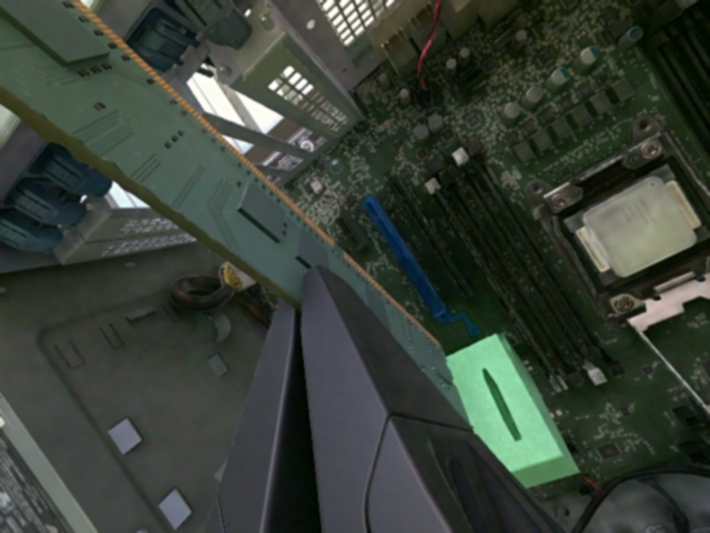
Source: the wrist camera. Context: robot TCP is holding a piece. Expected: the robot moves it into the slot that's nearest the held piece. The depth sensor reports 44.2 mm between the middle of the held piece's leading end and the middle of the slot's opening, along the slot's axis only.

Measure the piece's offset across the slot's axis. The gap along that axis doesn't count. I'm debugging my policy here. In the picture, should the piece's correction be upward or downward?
Upward
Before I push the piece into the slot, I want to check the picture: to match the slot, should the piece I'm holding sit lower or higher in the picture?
higher
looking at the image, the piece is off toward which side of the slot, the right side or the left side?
the left side
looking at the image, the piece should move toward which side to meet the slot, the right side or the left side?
the right side
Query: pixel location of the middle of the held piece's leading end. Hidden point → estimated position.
(454,382)
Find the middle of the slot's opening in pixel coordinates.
(499,401)
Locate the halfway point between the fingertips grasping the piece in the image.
(317,285)
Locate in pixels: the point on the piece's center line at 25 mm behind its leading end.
(417,351)
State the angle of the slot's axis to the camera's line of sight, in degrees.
23
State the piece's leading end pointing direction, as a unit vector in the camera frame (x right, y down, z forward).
[0.61, 0.57, 0.55]
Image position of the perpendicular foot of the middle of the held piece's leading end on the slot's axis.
(457,360)
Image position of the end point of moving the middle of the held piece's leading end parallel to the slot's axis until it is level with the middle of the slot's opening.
(498,420)
